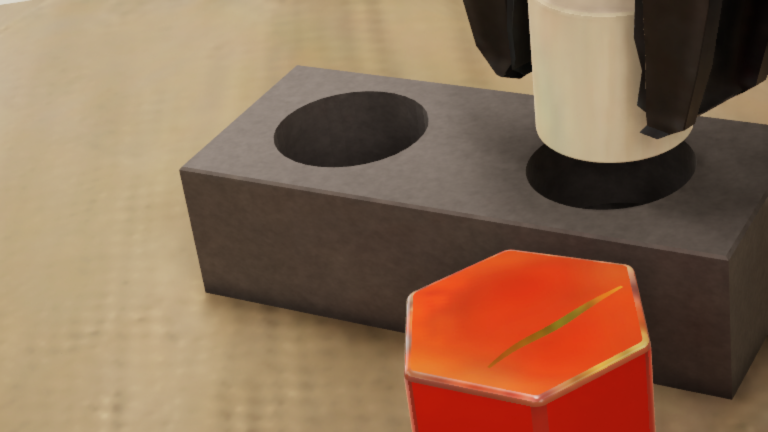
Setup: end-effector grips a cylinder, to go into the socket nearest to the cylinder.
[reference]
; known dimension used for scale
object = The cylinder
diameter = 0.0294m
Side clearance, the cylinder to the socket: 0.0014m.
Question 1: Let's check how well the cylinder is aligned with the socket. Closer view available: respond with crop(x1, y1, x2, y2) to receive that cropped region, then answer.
crop(438, 0, 768, 330)
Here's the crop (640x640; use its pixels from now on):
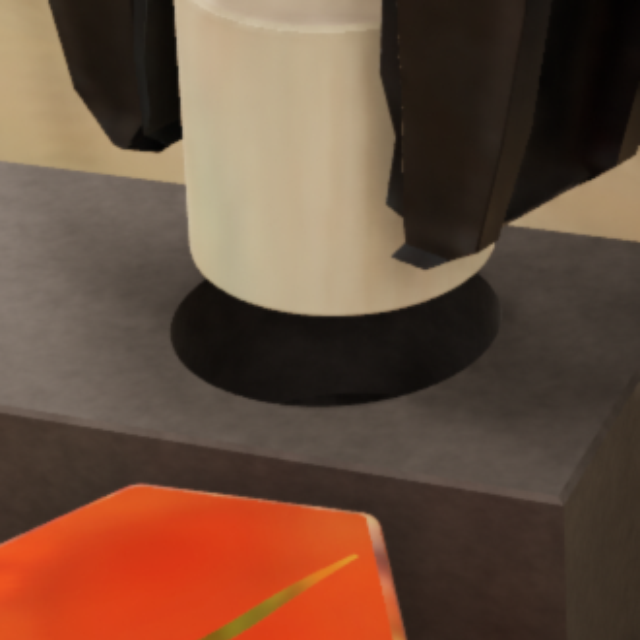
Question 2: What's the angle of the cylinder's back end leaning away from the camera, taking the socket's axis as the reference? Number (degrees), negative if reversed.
-1
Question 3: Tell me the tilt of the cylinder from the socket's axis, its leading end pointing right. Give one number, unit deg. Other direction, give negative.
-1
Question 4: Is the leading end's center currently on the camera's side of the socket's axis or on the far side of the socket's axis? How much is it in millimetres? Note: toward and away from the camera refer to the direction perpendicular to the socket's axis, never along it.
Far side, 1 mm
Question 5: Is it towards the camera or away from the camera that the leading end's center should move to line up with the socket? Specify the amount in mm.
Towards, 1 mm
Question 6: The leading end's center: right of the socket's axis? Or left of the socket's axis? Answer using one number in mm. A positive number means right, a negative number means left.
1
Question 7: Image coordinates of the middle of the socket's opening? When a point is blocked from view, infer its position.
(334, 320)
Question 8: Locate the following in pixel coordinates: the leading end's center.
(342, 240)
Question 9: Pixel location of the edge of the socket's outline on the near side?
(339, 406)
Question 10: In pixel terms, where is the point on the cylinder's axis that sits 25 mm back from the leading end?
(334, 5)
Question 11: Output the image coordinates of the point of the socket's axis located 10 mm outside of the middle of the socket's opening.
(328, 230)
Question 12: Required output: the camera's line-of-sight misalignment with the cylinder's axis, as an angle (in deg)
60°
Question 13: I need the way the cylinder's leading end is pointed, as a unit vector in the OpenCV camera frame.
[0.10, 0.84, 0.53]
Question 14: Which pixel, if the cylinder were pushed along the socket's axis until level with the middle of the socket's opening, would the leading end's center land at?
(346, 313)
